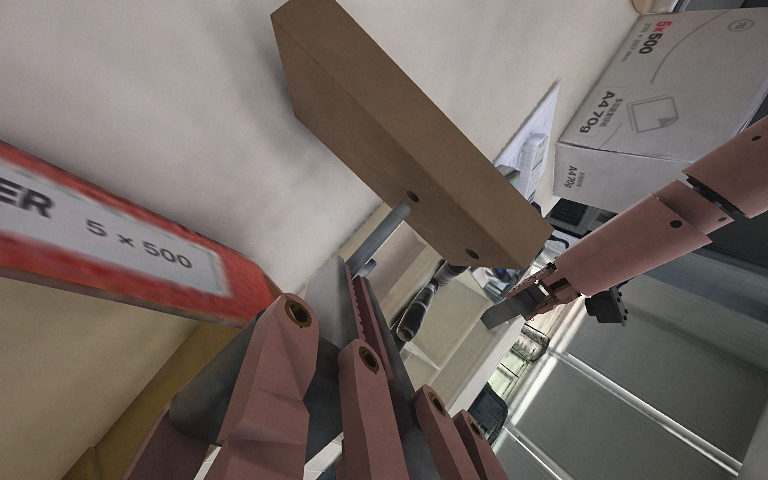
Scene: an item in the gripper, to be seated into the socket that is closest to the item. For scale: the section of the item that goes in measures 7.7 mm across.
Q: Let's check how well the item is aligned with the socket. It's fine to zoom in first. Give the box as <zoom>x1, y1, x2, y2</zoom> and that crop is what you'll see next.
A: <zoom>340, 160, 440, 260</zoom>
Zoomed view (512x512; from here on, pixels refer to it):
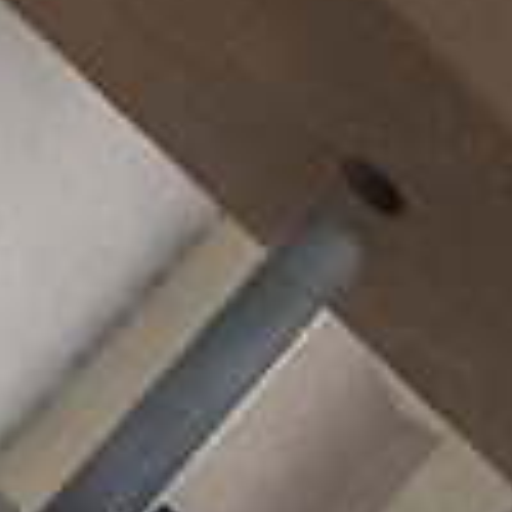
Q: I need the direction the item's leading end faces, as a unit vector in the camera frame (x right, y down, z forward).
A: [0.66, -0.75, 0.11]
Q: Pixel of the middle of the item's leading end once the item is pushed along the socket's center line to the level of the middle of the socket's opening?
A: [376, 188]
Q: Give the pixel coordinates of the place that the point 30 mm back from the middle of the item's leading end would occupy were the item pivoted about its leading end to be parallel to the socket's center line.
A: [132, 462]
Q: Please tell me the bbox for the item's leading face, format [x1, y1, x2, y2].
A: [306, 205, 367, 261]
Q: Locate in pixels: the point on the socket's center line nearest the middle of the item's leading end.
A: [333, 231]
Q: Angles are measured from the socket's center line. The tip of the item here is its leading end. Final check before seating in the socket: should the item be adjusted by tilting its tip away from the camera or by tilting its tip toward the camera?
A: It should be adjusted by tilting its tip 4.6° away from the camera.
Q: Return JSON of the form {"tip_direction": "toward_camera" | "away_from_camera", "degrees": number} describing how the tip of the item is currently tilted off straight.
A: {"tip_direction": "toward_camera", "degrees": 4.6}
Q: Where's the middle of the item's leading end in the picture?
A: [337, 233]
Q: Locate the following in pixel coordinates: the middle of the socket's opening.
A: [372, 187]
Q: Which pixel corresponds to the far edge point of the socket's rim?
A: [362, 199]
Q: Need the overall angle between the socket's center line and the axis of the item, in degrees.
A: 4.6°
